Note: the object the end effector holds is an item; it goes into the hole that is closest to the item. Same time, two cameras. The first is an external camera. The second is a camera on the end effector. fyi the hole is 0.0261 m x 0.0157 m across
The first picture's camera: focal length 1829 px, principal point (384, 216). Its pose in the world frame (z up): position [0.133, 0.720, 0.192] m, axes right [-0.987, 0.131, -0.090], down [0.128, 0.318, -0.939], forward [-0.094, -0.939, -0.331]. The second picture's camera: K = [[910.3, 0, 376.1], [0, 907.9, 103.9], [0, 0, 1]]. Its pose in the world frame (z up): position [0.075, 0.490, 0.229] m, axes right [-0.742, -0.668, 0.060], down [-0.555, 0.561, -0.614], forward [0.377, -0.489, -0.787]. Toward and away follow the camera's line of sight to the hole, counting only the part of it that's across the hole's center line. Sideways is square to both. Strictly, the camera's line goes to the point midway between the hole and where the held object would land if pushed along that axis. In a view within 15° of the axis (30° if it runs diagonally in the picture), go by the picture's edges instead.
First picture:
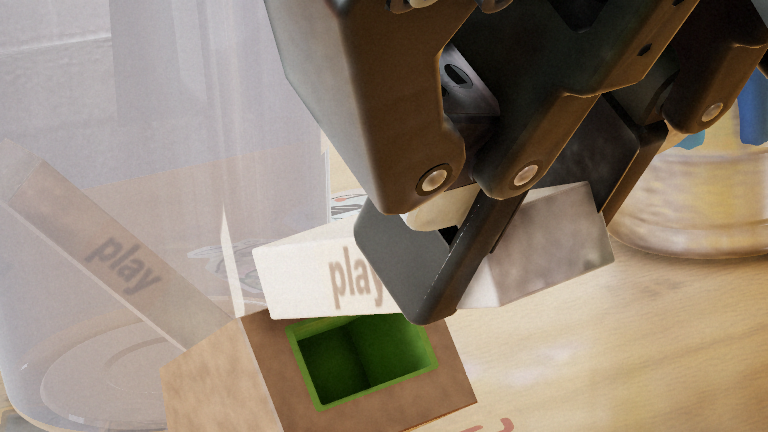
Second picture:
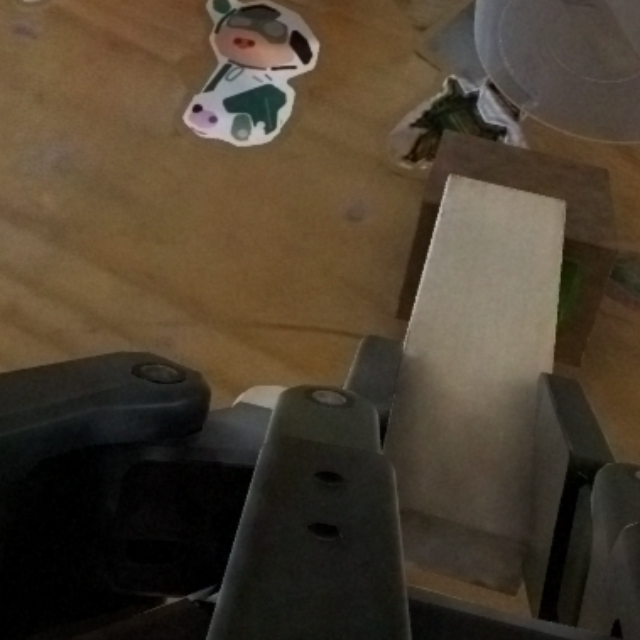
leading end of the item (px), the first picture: (314, 266)
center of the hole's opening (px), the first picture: (363, 347)
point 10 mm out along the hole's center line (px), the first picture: (386, 335)
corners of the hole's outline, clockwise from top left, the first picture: (291, 329), (402, 291), (432, 365), (321, 406)
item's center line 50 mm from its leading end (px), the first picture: (457, 251)
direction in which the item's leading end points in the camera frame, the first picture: [-0.52, 0.07, 0.85]
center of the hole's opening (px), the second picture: (510, 278)
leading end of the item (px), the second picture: (501, 211)
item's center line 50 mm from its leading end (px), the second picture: (467, 403)
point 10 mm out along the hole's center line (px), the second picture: (508, 303)
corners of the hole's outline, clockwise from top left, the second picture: (460, 232), (578, 263), (559, 324), (444, 293)
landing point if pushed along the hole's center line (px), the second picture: (502, 202)
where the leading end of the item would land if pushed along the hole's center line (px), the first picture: (304, 272)
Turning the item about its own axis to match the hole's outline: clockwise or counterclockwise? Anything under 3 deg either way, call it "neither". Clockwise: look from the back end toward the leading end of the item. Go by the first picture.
neither
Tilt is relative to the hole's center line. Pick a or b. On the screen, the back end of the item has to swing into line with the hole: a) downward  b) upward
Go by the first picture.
b
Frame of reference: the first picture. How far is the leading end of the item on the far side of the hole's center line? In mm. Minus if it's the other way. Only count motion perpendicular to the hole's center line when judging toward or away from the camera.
-2.7
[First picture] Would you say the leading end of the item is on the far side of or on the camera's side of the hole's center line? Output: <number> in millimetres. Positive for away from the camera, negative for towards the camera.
-2.7
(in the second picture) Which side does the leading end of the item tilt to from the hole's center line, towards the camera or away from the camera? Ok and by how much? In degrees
towards, 13 deg
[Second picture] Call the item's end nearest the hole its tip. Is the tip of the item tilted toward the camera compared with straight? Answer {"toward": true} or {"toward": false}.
{"toward": true}
